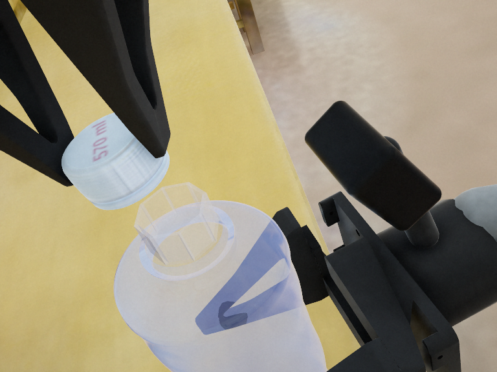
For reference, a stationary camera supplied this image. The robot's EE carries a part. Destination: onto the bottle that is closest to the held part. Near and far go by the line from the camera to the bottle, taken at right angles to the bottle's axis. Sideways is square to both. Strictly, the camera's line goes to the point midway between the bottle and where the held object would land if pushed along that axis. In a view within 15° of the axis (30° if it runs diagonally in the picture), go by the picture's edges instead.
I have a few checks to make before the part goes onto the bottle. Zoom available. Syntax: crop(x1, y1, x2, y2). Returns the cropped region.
crop(30, 90, 220, 280)
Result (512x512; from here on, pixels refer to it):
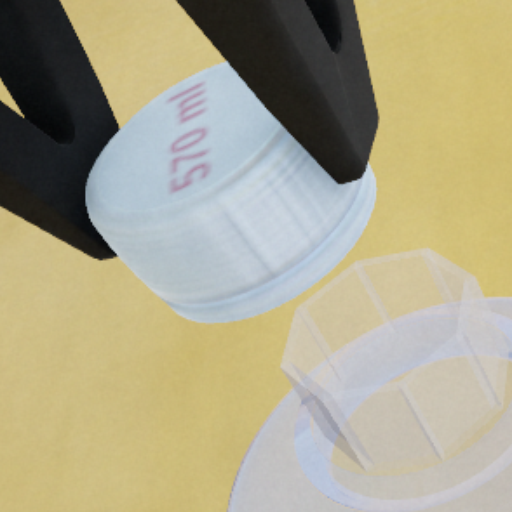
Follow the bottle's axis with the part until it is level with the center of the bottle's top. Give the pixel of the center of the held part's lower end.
(301, 287)
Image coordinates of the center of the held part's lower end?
(270, 234)
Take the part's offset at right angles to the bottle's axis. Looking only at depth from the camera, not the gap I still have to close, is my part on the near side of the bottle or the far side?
It's on the far side.
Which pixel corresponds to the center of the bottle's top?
(377, 320)
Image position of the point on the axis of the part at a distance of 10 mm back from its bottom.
(230, 181)
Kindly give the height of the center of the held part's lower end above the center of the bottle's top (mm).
10
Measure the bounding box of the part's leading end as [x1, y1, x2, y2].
[165, 151, 378, 326]
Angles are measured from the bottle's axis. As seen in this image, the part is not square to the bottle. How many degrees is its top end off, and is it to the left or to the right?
5 degrees, to the left
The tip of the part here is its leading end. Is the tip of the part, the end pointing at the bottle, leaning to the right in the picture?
Yes
